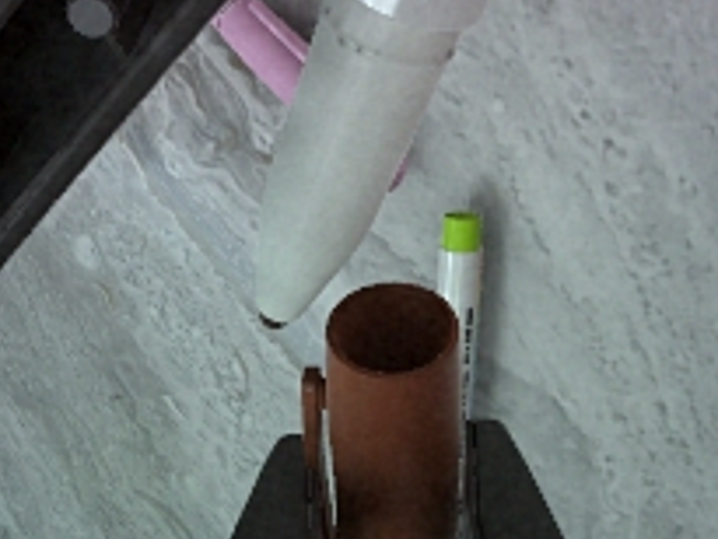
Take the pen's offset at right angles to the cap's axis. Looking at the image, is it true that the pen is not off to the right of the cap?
Yes
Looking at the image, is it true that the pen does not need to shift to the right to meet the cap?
No
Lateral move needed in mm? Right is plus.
9 mm
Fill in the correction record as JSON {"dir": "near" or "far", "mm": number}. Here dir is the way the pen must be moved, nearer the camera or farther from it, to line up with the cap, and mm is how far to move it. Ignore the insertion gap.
{"dir": "far", "mm": 1}
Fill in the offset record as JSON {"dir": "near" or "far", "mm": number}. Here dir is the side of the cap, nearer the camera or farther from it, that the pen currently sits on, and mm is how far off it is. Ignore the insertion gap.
{"dir": "near", "mm": 1}
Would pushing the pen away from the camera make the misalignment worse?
No
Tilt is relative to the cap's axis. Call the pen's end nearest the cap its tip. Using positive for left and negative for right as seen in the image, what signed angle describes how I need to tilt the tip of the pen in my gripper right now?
-20°
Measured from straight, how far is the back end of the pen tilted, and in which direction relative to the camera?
2°, toward the camera
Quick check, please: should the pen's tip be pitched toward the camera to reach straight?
Yes
